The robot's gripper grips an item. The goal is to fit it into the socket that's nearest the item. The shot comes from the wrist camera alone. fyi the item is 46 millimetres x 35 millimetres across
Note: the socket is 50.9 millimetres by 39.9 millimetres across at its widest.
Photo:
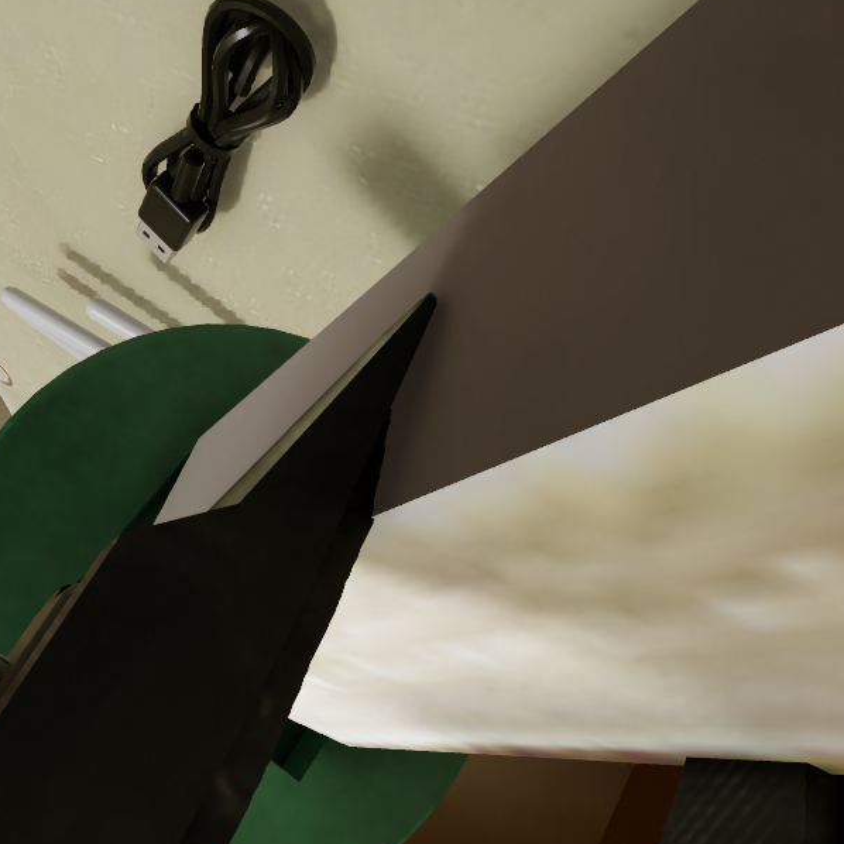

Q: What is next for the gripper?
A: Twist the item 12° clockwise, as seen from its back end. Then slide it straight in.
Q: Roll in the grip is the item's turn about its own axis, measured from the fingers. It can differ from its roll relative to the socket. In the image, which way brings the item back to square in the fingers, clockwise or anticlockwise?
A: clockwise
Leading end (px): [273, 591]
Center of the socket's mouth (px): [256, 597]
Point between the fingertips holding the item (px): [636, 461]
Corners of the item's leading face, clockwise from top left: [199, 438], [420, 560], [349, 746], [97, 629]
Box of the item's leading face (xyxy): [97, 438, 420, 746]
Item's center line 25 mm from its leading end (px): [330, 573]
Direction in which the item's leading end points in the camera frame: [-0.48, 0.26, 0.84]
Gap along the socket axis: 9 mm
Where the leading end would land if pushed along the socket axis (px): [255, 596]
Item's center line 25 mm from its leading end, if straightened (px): [331, 574]
